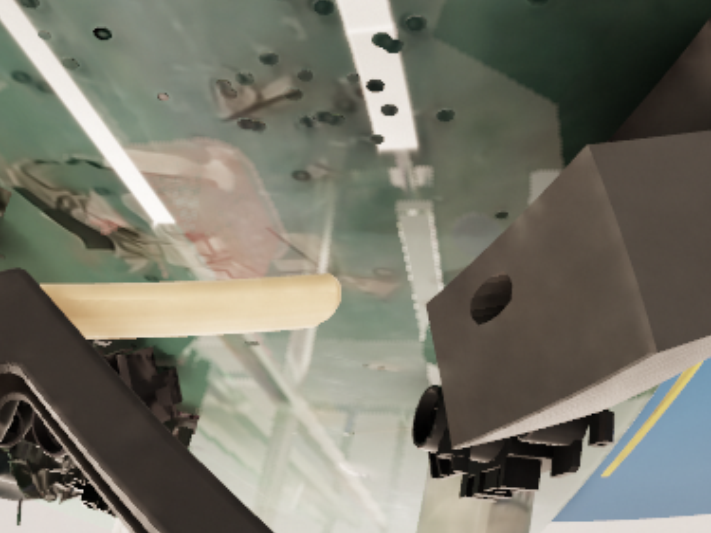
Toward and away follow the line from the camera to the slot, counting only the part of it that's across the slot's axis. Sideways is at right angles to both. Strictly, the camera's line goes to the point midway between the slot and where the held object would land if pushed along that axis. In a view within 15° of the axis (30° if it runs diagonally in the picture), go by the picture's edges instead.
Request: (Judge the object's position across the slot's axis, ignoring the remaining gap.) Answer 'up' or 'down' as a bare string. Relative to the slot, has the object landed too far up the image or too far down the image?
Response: up
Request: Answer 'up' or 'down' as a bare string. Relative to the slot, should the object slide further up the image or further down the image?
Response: down
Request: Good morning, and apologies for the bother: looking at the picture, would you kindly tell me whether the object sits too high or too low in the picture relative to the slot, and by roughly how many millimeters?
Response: Too high, by 3.4 mm
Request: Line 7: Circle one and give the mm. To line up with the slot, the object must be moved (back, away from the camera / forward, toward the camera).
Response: Back, away from the camera, 2.5 mm
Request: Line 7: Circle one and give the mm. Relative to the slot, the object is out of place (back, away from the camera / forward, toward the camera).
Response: Forward, toward the camera, 2.5 mm
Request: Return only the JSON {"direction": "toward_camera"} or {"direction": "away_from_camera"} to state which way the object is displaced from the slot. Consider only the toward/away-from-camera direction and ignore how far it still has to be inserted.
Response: {"direction": "toward_camera"}
